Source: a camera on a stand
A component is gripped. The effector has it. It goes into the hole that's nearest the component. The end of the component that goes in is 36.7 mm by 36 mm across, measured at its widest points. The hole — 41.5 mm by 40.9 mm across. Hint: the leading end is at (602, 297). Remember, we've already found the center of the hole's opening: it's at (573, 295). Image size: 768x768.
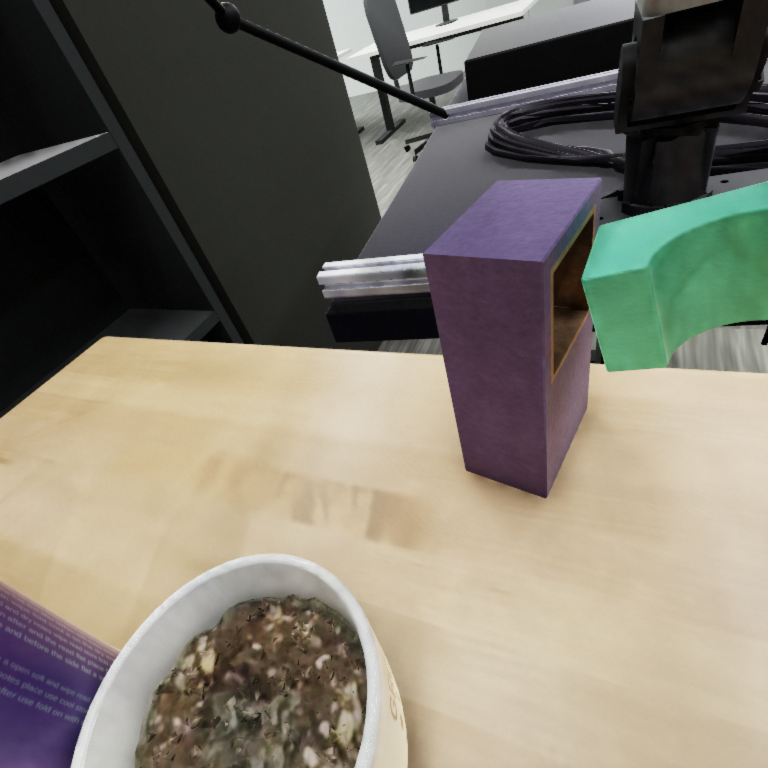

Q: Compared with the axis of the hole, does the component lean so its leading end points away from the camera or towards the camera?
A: Away

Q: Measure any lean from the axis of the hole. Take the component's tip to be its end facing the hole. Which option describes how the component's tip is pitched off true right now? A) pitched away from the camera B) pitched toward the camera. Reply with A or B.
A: A

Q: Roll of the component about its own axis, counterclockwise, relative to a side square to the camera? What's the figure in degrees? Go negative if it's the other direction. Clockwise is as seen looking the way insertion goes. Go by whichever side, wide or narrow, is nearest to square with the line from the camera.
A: 30

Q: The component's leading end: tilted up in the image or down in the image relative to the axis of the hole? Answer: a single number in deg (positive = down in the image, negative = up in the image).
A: 17

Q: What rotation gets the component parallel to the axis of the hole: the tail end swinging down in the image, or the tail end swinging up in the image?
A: Down
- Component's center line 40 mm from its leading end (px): (753, 272)
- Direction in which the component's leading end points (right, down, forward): [-0.78, 0.07, 0.63]
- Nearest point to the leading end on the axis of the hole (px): (602, 298)
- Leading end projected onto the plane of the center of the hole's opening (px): (573, 294)
